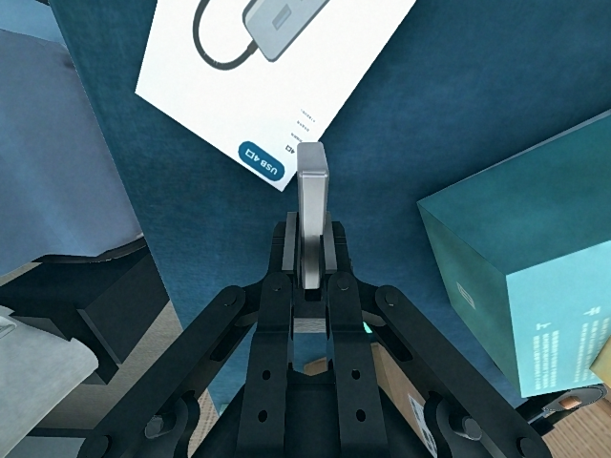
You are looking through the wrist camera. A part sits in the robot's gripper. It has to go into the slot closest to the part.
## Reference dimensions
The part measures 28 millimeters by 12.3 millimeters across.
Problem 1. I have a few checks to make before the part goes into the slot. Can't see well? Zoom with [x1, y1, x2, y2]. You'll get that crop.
[200, 150, 380, 330]
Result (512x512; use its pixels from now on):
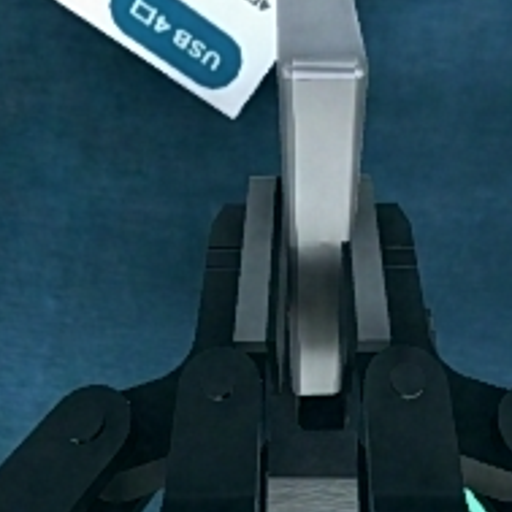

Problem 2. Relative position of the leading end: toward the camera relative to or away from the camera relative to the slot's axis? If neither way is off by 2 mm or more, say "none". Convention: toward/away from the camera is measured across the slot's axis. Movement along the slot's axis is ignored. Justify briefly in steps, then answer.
Leading end at [313, 349], slot at [321, 376]
Gap along the axis ≈ 3.3 mm
Pushed straight in, it lands at [314, 355]
Its miss has a component of 21.1 px away from the camera
Scale that way ≈ 3.38 px/mm
Offset = 21.1 / 3.38 = 6.2 mm
Answer: Away

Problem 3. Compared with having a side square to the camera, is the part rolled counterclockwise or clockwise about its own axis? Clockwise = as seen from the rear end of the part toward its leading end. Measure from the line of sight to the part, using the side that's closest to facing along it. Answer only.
Counterclockwise

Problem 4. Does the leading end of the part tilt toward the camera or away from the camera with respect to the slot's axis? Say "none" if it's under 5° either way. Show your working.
If it were straight, the part would be seen about 30° from end-on
It's seen about 31° from end-on
Its rear end leans 31 - 30 = 1° away from the camera, so its leading end points toward the camera
Answer: none

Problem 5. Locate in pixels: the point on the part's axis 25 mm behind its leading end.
[314, 293]

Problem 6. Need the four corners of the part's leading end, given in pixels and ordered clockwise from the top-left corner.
[290, 307], [332, 305], [340, 396], [293, 398]

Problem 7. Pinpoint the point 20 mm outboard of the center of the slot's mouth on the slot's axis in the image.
[321, 336]

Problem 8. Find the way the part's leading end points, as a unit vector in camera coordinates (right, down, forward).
[0.01, 0.68, 0.73]

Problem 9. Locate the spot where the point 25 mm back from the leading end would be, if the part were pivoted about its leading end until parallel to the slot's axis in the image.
[313, 295]
